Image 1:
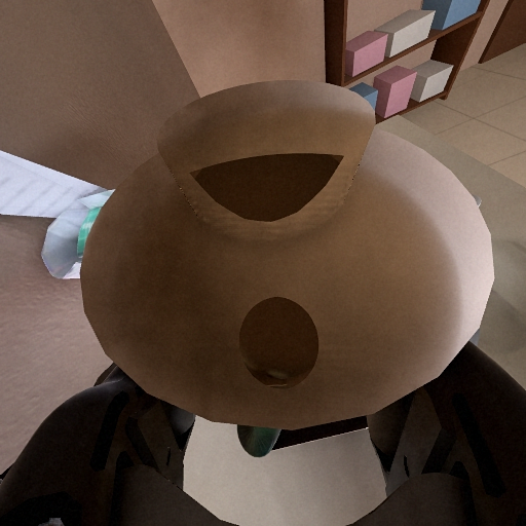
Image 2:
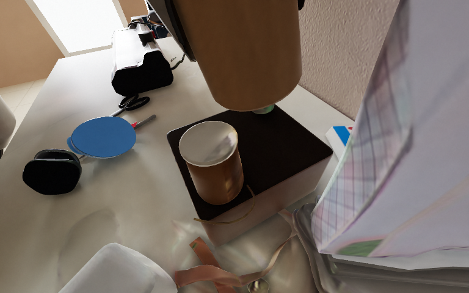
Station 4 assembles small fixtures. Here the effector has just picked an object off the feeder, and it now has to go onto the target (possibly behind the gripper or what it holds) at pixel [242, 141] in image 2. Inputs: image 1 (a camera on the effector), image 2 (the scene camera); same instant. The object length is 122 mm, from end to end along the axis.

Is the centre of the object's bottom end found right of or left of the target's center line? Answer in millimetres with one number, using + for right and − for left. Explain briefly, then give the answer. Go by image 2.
Leading end at [255, 82], target at [242, 141]
Gap along the axis ≈ 78.6 mm
Pushed straight on, it lands at [253, 149]
Its miss has a component of 10.7 px right
Scale that way ≈ 0.89 px/mm
Offset = 10.7 / 0.89 = 12.0 mm
So: 12.0

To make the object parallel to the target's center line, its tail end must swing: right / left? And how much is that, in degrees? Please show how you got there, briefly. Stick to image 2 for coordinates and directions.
Leading end at [255, 82]
50 mm back along its center line: [236, 8]
If it were straight, that would be at [256, 2]
The difference has a component of 19.9 px left
At about 1.72 px/mm, that's 19.9 / 1.72 = 11.6 mm
Its tail end leans asin(11.6 / 50) = 13° that way, so its leading end points right
So: right, 13°

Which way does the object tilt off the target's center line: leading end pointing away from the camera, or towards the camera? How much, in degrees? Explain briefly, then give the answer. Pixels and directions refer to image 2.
If it were straight, the object would be seen about 62° from end-on
It's seen about 58° from end-on
Its tail end leans 62 - 58 = 4° towards the camera, so its leading end points away from the camera
So: away, 4°

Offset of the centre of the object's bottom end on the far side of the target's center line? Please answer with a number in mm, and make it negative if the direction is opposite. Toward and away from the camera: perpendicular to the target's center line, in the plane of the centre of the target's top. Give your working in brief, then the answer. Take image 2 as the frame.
Leading end at [255, 82], target at [242, 141]
Gap along the axis ≈ 78.6 mm
Pushed straight on, it lands at [253, 149]
Its miss has a component of 8.4 px towards the camera
Scale that way ≈ 0.64 px/mm
Offset = 8.4 / 0.64 = 13.1 mm
So: -13.1
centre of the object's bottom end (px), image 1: [277, 324]
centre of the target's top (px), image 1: [304, 352]
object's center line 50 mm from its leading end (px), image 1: [275, 303]
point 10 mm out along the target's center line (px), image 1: [303, 351]
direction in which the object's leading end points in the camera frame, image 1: [0.09, 0.51, 0.86]
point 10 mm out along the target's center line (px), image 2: [242, 134]
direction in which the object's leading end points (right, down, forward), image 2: [0.30, 0.59, 0.75]
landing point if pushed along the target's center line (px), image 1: [295, 336]

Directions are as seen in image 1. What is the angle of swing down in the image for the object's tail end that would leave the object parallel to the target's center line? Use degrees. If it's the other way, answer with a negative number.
1

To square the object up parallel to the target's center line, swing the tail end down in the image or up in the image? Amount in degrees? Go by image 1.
down, 1°
